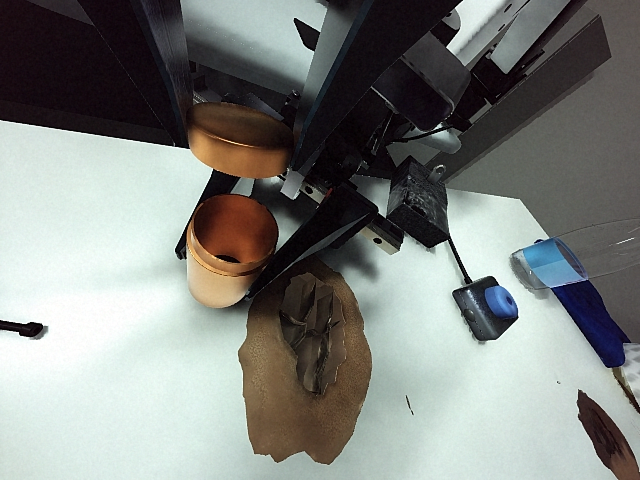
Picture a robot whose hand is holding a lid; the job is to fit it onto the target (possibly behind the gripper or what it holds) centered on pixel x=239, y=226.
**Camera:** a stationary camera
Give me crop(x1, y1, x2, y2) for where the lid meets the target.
crop(40, 50, 330, 340)
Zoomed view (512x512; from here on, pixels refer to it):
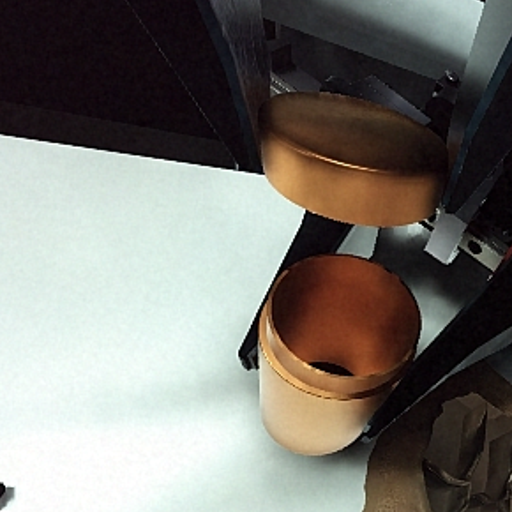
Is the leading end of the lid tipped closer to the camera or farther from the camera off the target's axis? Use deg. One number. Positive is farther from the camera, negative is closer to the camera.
-13
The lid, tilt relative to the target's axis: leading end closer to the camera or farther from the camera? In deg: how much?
closer, 13°
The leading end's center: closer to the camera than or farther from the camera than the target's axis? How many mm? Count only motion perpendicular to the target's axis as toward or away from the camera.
farther, 21.4 mm
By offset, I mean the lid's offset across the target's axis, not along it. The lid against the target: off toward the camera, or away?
away
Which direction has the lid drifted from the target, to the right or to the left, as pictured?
It has drifted to the left.
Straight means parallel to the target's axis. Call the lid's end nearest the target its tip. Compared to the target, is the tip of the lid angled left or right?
Right.
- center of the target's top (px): (351, 312)
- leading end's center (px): (359, 180)
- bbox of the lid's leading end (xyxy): [263, 141, 440, 227]
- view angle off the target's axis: 32°
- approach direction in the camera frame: [-0.46, 0.46, 0.76]
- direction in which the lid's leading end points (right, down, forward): [-0.31, 0.67, 0.67]
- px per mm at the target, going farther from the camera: 4.0
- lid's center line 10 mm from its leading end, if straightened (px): (369, 138)
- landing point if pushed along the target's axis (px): (346, 230)
